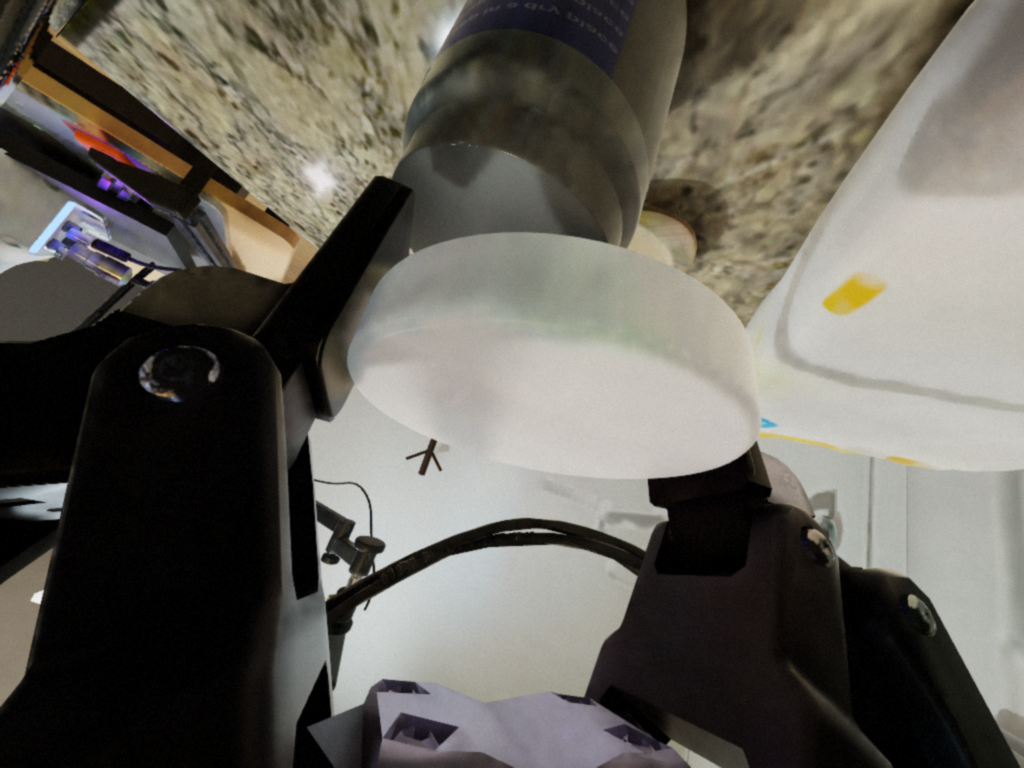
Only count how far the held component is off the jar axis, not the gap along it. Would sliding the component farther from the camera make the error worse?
No
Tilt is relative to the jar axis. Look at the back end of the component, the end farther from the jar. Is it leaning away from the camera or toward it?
Toward it
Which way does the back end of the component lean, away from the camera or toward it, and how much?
Toward the camera, 11.0 degrees.
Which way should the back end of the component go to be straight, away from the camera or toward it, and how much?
Away from the camera, 11.0 degrees.
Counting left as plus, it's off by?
-18.5 mm
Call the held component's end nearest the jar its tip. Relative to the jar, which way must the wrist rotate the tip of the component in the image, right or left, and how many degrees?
Right, 4.9 degrees
